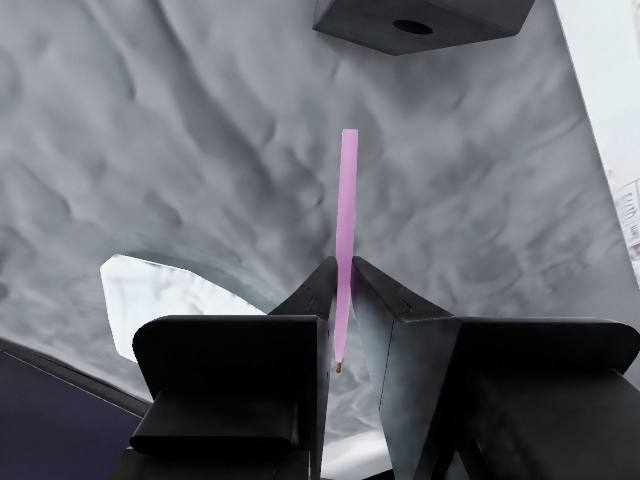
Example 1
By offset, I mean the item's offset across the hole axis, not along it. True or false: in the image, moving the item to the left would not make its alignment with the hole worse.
False
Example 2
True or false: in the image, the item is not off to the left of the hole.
False
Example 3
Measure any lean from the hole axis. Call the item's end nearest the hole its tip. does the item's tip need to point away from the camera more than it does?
no
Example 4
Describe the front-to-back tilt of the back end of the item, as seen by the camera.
Leaning toward the camera
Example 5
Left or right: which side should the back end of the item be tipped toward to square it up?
Left
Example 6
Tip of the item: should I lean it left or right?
Right.
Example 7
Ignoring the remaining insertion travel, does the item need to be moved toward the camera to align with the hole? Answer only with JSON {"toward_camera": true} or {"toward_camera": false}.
{"toward_camera": false}
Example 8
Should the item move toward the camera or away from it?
away
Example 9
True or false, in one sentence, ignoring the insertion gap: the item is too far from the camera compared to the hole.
False, it is not too far from the camera.
